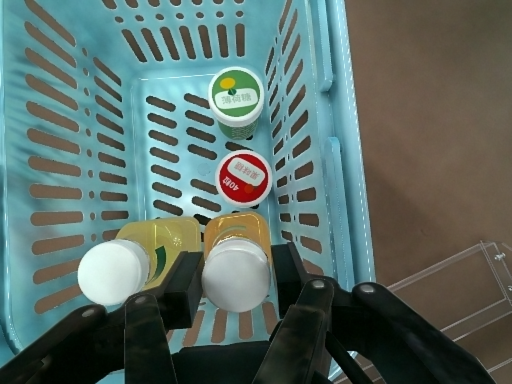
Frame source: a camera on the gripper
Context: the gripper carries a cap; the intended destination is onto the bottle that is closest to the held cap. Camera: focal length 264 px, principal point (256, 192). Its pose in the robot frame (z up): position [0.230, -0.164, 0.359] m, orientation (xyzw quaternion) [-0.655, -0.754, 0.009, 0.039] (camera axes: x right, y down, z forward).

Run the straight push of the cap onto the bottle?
No. Swing the cap's tail end 14° up in the image, pivoting on its leading end. Shift the cap 1 mm left and 2 mm up in the image. Then slide it straight on.
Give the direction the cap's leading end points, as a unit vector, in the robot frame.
[-0.24, -0.01, -0.97]
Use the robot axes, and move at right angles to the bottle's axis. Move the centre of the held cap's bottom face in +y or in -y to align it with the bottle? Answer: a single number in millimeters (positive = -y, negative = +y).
2
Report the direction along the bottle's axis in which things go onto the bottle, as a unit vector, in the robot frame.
[0.00, 0.00, -1.00]
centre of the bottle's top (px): (235, 262)
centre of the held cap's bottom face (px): (237, 267)
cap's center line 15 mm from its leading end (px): (236, 280)
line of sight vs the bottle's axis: 11°
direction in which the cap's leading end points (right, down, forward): [-0.02, -0.17, 0.98]
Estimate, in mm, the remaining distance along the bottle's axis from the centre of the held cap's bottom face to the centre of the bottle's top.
Unclear from nearly end-on: about 1 to 19 mm. A look from the side would help.
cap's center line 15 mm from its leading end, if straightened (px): (237, 273)
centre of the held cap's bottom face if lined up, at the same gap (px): (235, 264)
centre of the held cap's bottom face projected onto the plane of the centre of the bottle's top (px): (237, 265)
